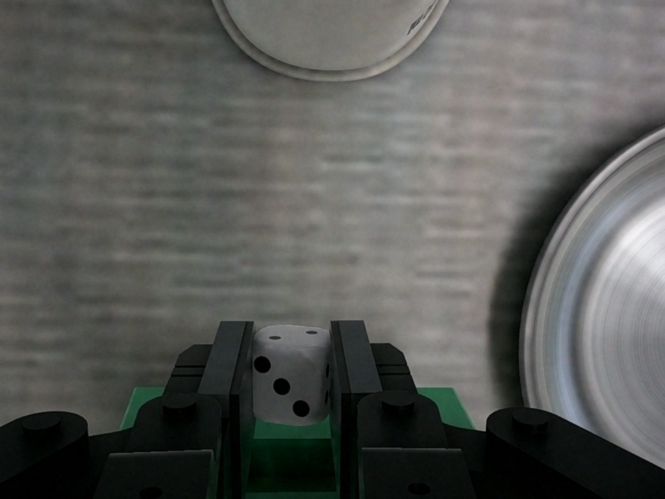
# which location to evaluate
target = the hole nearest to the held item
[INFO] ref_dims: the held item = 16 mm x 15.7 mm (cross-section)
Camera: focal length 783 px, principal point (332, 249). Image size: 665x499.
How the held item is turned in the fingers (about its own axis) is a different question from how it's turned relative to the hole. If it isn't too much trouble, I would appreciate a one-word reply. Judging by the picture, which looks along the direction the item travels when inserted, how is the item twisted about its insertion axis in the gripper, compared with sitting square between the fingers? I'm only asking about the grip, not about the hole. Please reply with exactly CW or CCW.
CW
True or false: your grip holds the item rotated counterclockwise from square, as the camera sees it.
False
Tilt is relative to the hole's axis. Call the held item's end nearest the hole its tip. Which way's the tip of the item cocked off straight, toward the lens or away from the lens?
Toward
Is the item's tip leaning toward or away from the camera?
It's leaning toward the camera.
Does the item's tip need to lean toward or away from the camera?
It needs to lean away from the camera.
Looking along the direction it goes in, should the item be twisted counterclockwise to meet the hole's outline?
Yes.
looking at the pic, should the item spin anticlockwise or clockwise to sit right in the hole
anticlockwise
